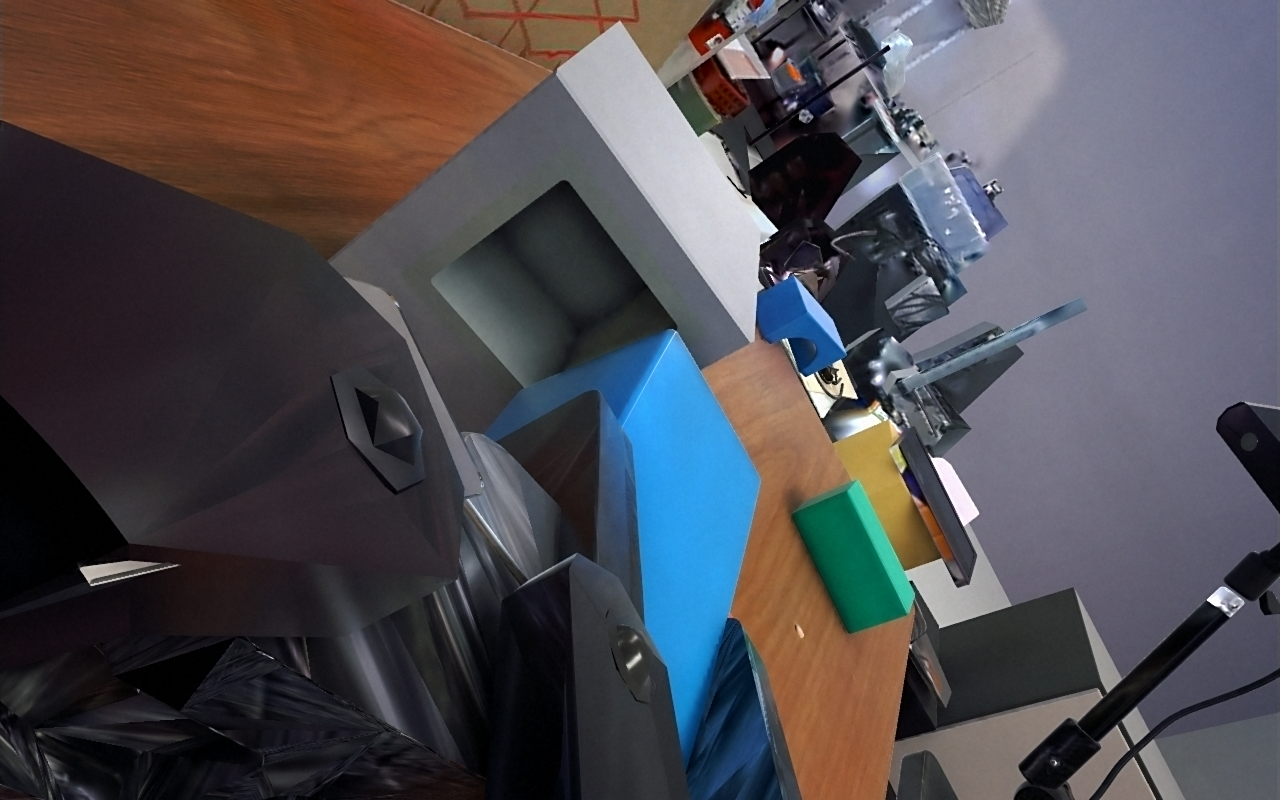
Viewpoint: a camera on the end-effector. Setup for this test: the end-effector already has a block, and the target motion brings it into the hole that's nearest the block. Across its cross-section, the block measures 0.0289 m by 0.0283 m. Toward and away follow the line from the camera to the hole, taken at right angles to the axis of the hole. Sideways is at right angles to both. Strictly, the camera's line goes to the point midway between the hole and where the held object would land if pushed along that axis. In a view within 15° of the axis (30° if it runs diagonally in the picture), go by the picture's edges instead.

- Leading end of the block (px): [639, 432]
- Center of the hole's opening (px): [553, 304]
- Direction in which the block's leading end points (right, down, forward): [0.28, -0.52, 0.81]
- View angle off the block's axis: 38 degrees
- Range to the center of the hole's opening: 12.6 cm
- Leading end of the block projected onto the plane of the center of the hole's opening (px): [653, 380]
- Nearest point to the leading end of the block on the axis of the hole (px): [527, 350]

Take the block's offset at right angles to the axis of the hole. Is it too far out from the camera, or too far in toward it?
Too far out from the camera, 6.5 mm.

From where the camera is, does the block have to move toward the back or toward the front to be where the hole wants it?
front

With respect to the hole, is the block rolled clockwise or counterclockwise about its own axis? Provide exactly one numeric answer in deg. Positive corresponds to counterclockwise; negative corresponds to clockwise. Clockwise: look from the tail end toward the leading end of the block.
-6

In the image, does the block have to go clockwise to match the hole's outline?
No.

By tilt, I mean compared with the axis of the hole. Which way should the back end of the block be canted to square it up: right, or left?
It should be canted right.

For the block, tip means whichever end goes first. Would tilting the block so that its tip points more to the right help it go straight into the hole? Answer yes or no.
no
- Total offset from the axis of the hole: 21.0 mm
